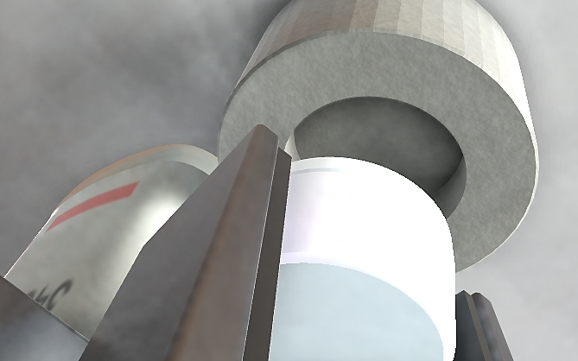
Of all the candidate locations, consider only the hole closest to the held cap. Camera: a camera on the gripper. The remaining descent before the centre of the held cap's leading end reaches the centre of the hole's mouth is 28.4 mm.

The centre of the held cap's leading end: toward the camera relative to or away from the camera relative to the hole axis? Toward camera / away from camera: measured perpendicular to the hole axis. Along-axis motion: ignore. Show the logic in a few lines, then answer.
Leading end at [340, 246], hole at [373, 174]
Gap along the axis ≈ 28.4 mm
Pushed straight in, it lands at [359, 147]
Its miss has a component of 24.8 px toward the camera
Scale that way ≈ 3.8 px/mm
Offset = 24.8 / 3.8 = 6.5 mm
Answer: Toward

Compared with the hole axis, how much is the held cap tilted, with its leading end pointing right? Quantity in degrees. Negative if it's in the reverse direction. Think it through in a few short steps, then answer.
Leading end at [340, 246]
20 mm back along its center line: [322, 346]
If it were straight, that would be at [321, 347]
The difference has a component of 0.6 px right
At about 7.05 px/mm, that's 0.6 / 7.05 = 0.1 mm
Its rear end leans asin(0.1 / 20) = 0° that way
Answer: 0
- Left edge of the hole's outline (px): [282, 159]
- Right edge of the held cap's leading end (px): [450, 264]
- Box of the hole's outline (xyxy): [282, 96, 466, 242]
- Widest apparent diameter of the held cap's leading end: 222 px
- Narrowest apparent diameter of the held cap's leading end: 161 px
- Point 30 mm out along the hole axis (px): [357, 283]
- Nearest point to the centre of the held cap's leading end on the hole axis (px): [358, 276]
